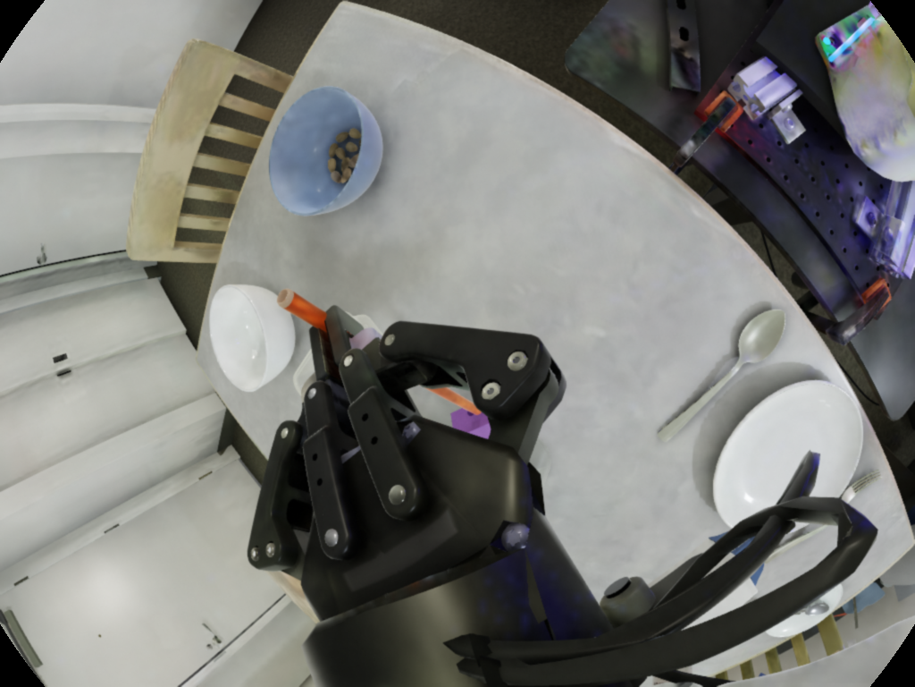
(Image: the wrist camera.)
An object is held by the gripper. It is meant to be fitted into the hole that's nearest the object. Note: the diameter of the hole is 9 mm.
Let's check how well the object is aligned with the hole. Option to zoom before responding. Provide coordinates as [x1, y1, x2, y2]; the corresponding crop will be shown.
[440, 360, 540, 460]
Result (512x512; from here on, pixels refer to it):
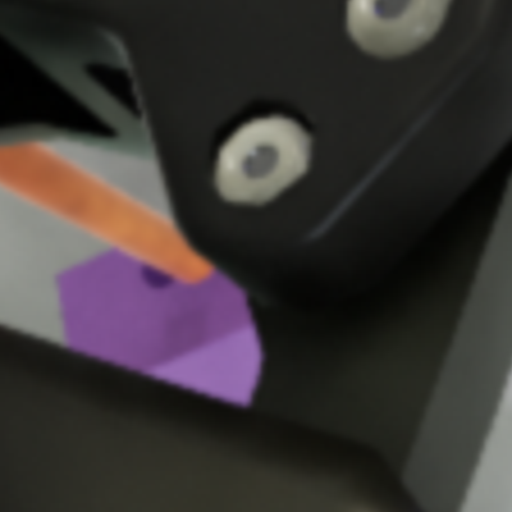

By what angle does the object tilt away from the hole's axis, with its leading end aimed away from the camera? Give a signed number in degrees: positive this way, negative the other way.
+16

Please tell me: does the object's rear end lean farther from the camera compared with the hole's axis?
No

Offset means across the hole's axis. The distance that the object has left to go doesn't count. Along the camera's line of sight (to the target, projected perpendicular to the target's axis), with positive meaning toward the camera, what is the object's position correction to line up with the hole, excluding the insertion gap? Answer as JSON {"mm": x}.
{"mm": -14.6}

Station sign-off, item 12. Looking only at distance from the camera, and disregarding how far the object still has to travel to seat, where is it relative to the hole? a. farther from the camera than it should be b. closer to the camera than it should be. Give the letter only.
b

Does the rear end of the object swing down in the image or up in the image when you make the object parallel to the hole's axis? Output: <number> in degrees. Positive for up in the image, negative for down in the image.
+1
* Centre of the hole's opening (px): (161, 265)
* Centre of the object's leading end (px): (193, 260)
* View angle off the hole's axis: 40°
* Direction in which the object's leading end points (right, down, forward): [0.39, 0.35, 0.85]
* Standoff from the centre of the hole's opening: 10.6 mm
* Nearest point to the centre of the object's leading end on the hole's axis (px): (129, 247)
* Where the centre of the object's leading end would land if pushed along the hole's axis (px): (225, 279)
